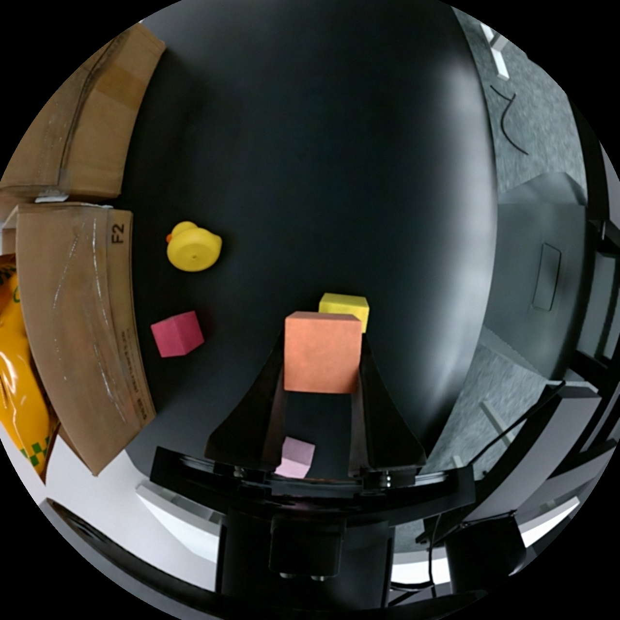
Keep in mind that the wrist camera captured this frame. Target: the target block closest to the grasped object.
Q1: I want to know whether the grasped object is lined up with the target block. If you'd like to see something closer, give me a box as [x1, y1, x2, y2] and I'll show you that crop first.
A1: [270, 280, 410, 420]
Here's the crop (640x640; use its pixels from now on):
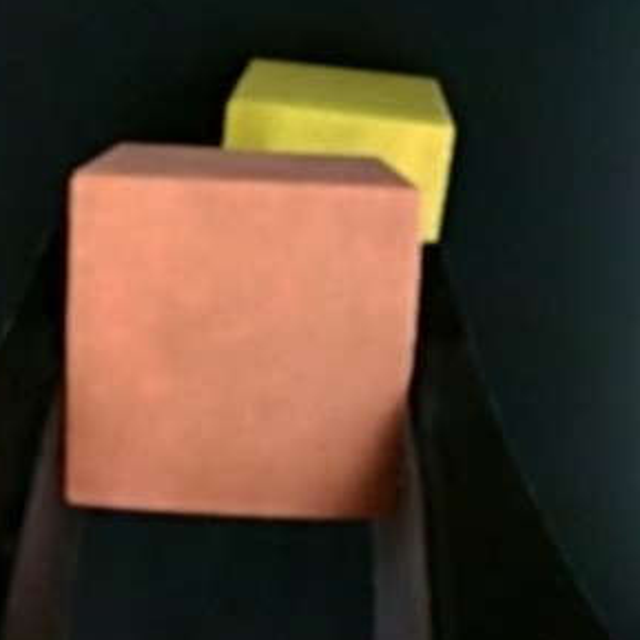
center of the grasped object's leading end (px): [243, 282]
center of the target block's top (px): [326, 219]
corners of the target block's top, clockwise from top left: [224, 96], [455, 125], [419, 334], [204, 306]
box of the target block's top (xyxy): [204, 96, 455, 334]
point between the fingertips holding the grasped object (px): [242, 277]
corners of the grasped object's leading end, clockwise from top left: [116, 143], [382, 154], [365, 413], [109, 401]
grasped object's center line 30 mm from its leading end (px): [241, 343]
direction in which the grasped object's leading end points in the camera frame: [0.06, -0.08, 1.00]
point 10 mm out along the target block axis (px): [323, 241]
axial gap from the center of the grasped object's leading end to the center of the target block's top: 27 mm
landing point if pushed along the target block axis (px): [262, 217]
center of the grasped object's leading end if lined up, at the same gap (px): [318, 285]
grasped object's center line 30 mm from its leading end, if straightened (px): [211, 388]
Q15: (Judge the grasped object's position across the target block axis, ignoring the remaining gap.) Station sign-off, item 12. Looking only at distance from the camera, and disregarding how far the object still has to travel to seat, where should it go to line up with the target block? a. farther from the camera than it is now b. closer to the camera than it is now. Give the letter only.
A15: b
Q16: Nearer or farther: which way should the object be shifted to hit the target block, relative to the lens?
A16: Nearer
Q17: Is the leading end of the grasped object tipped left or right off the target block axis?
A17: left
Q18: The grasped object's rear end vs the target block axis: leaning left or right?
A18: right
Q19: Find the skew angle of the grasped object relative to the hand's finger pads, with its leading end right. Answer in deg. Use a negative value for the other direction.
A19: -0.3
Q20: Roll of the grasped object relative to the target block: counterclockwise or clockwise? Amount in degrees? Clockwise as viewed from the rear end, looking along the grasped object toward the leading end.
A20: counterclockwise, 4.0°
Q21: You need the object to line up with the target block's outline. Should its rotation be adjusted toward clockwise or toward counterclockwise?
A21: It should be adjusted toward clockwise.
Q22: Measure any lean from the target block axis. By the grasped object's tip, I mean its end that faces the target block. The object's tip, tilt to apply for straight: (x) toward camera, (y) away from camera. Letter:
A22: x
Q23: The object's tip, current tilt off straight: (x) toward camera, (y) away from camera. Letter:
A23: y
